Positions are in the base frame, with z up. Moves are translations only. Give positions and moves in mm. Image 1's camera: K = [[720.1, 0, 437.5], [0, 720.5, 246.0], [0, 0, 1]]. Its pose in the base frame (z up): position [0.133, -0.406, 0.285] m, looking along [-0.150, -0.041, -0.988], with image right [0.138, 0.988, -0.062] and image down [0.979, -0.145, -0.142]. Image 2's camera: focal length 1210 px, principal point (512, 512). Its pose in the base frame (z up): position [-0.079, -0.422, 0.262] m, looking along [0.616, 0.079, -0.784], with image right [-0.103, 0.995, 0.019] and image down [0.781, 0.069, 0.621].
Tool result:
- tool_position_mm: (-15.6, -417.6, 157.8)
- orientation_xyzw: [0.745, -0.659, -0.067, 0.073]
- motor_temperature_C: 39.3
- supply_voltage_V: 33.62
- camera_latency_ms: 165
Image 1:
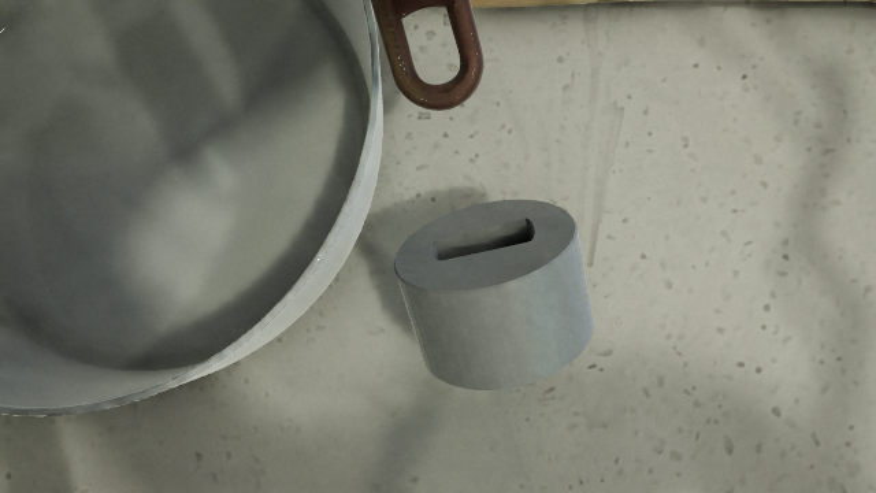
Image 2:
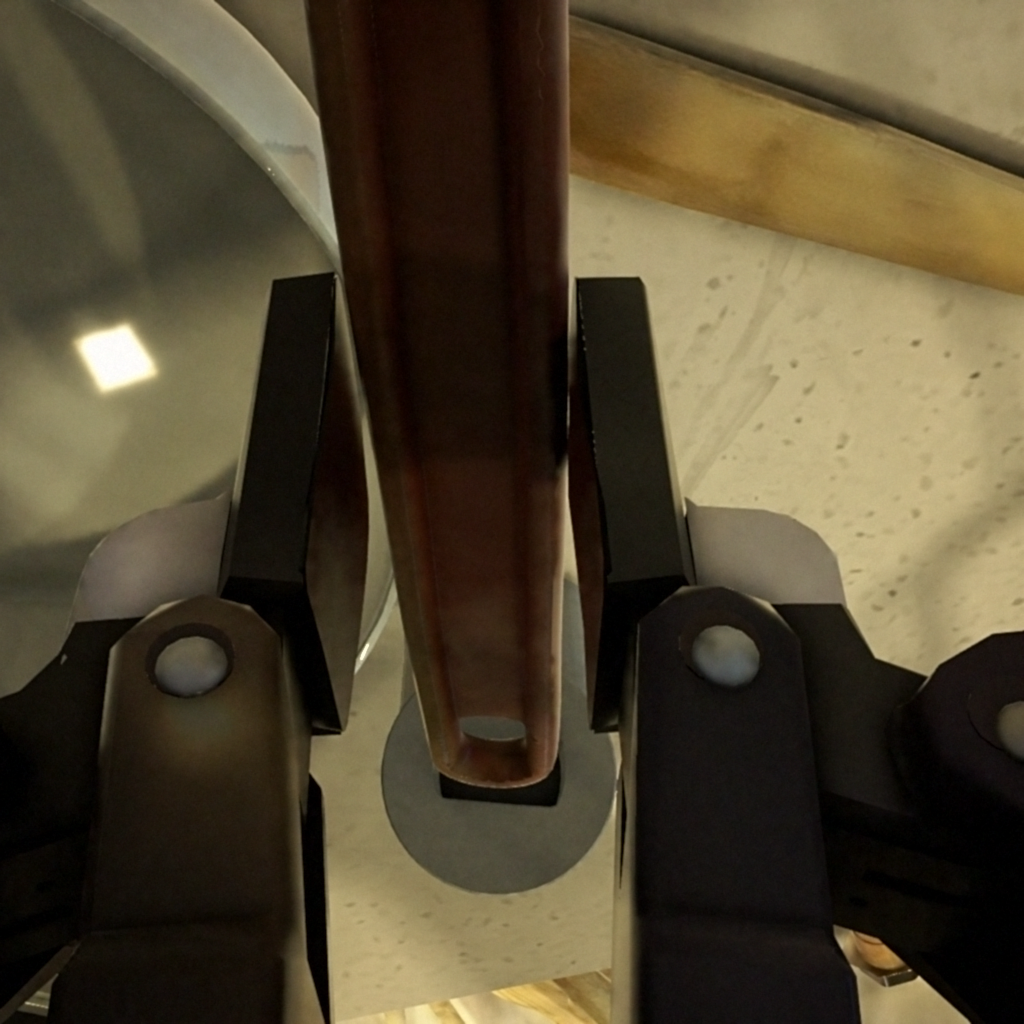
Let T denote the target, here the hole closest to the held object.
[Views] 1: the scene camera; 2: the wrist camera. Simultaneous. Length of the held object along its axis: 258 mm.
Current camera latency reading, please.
165 ms
